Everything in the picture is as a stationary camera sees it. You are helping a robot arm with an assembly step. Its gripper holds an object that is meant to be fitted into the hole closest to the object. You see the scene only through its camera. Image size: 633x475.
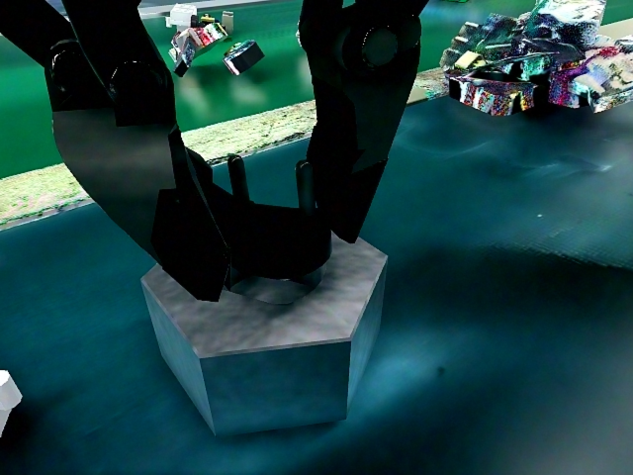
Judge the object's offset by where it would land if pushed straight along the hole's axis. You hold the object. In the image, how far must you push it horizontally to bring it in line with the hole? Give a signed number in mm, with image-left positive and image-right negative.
+4 mm
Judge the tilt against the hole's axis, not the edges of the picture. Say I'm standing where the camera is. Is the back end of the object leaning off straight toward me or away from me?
Away
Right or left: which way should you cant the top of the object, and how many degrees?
Right, 4 degrees
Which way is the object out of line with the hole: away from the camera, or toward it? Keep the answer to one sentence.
It is out of line toward the camera.
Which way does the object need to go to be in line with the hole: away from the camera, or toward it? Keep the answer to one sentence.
It needs to go away from the camera.
